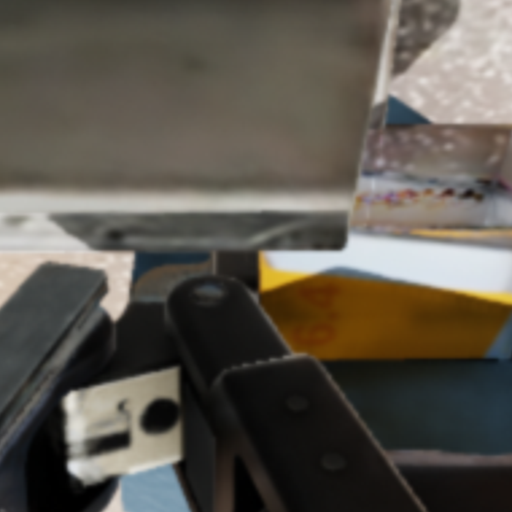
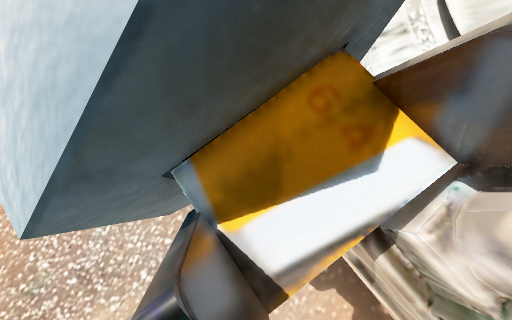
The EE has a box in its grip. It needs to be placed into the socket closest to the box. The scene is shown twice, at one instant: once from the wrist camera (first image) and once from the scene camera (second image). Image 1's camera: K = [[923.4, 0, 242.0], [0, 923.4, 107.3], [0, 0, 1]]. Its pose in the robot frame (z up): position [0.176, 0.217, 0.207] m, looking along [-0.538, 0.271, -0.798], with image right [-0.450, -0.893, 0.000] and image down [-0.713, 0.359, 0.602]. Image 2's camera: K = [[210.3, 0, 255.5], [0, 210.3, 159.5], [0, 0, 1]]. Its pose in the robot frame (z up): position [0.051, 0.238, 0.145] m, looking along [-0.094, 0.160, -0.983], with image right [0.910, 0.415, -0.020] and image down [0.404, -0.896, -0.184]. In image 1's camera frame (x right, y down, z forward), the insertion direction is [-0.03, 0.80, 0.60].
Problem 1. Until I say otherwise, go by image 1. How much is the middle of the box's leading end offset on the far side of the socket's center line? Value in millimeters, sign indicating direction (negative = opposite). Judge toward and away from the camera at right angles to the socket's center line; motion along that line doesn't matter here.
-2.6
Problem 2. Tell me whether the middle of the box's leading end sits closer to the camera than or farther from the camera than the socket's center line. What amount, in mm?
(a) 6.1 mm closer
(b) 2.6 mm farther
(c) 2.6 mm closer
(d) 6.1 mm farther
c
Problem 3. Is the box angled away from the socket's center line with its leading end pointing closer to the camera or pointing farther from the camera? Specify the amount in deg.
3 degrees farther
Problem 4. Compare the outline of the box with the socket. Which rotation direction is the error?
Counterclockwise
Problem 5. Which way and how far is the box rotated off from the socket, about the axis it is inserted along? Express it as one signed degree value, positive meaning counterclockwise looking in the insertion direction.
+2°
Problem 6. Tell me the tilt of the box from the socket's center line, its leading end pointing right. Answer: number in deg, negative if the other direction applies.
-1
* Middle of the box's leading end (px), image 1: (368, 302)
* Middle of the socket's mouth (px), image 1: (366, 295)
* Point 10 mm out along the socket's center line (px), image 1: (372, 259)
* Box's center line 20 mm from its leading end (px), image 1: (382, 232)
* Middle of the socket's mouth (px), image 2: (260, 127)
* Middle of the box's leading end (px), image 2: (262, 127)
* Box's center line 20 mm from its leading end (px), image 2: (307, 182)
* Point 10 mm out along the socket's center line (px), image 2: (280, 153)
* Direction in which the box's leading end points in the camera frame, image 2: [-0.59, -0.77, 0.22]
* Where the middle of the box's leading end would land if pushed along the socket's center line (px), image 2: (259, 124)
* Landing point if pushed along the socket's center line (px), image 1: (367, 305)
